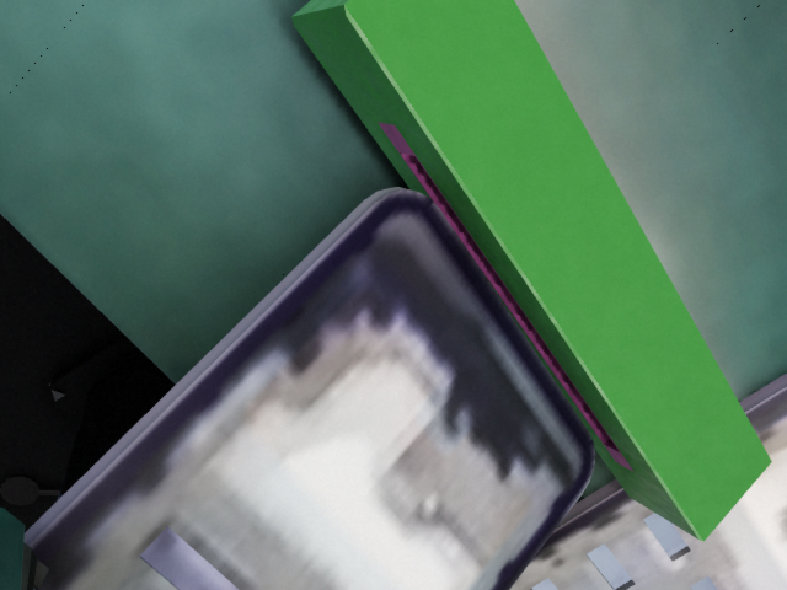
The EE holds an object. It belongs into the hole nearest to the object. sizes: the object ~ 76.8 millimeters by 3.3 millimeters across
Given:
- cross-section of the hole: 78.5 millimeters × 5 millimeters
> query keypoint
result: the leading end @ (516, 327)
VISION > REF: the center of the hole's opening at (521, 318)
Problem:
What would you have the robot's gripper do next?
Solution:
Tilt the object's tail end 3° left and 7° away from the camera, pivoting on its leading end. Then push it straight in.
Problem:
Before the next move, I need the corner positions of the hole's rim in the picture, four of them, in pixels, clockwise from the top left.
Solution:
(400, 154), (415, 156), (620, 453), (604, 444)
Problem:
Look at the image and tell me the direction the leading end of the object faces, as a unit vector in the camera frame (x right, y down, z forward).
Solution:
[0.65, -0.69, 0.31]
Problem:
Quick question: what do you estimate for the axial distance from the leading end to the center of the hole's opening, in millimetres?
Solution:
2.1
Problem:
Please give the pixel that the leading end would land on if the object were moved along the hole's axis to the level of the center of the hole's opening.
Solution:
(523, 320)
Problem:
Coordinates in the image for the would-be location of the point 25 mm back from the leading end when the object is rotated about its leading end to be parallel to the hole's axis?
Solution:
(421, 424)
